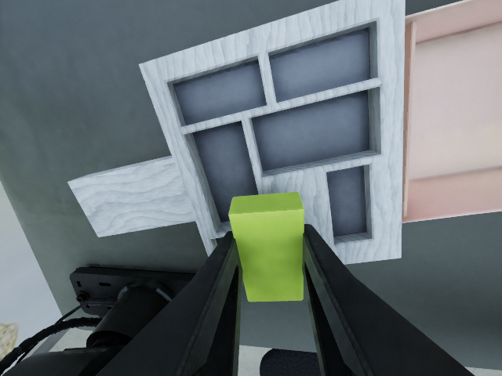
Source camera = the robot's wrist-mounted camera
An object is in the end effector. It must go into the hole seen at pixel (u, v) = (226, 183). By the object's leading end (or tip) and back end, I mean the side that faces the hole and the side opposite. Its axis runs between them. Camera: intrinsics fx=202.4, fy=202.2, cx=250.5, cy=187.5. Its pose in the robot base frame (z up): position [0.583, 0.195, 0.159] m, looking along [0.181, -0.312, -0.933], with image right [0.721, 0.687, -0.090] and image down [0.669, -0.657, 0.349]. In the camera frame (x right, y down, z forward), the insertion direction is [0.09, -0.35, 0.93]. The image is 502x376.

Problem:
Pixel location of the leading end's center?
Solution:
(270, 242)
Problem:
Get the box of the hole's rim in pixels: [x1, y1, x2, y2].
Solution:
[182, 119, 266, 233]
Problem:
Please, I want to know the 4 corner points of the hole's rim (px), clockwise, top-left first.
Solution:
(182, 134), (241, 119), (266, 226), (214, 233)
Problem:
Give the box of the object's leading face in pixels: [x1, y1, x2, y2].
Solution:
[231, 190, 299, 280]
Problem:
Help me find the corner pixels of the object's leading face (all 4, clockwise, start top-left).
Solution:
(231, 195), (299, 190), (299, 278), (249, 280)
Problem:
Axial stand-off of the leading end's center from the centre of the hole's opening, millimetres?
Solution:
20 mm
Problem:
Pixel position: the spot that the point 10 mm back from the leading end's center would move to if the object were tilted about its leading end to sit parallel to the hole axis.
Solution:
(270, 255)
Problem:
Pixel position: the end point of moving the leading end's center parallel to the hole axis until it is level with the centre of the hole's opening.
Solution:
(270, 222)
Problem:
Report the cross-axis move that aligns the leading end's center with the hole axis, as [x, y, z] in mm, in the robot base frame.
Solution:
[-34.3, 0.0, 0.0]
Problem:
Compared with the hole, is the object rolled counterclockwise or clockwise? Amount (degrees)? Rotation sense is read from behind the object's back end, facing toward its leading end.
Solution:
7° clockwise
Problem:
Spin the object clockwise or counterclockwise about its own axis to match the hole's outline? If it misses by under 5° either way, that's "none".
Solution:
Counterclockwise
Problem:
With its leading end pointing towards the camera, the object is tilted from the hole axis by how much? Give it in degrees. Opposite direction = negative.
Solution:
+9
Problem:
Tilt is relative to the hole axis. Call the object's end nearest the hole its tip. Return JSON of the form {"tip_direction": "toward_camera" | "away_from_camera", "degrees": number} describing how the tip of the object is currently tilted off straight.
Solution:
{"tip_direction": "toward_camera", "degrees": 9}
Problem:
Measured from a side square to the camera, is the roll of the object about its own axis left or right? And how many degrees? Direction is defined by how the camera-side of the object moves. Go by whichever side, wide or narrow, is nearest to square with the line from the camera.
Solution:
2° left
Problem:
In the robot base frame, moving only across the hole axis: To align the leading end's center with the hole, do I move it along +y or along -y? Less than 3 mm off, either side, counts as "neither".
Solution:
neither
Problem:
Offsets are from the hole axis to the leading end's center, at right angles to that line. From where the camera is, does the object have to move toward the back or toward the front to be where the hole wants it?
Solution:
front
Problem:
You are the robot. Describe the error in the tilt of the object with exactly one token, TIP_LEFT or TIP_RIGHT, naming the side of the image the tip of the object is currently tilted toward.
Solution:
TIP_LEFT
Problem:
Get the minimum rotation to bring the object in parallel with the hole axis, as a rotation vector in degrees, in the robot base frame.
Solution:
[-6, -9, 0]
